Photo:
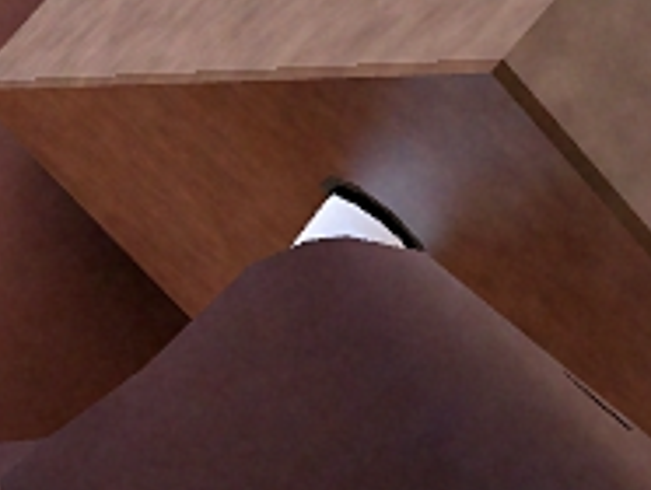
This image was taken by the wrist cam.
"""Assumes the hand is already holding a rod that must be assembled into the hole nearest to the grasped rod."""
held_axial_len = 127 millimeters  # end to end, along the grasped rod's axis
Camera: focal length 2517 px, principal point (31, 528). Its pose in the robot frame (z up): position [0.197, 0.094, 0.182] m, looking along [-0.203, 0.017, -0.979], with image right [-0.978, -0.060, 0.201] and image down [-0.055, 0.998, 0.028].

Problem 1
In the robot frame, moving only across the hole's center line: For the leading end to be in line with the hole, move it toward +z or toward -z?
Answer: -z
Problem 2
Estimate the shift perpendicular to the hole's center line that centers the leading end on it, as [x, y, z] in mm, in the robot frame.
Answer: [-0.5, 0.4, -2.3]
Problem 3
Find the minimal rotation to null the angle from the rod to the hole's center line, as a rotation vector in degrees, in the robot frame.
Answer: [3, -3, -5]
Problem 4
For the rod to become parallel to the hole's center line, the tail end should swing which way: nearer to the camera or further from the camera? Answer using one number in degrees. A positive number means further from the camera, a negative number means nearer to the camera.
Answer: -5
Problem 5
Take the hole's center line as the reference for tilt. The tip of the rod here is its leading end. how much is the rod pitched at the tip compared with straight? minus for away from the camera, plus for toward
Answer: +5°
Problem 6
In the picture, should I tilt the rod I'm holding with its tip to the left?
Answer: No
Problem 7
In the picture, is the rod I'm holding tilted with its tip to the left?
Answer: Yes
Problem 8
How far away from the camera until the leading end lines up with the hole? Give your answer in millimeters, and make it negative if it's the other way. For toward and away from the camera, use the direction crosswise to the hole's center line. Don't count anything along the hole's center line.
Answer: +2.4
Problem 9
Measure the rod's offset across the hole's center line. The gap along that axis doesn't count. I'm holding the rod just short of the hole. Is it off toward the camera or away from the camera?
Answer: It's off toward the camera.
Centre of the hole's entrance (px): (375, 224)
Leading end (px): (369, 226)
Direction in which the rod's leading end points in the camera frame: [0.61, -0.79, 0.02]
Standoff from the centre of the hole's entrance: 1.0 mm
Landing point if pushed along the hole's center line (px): (381, 212)
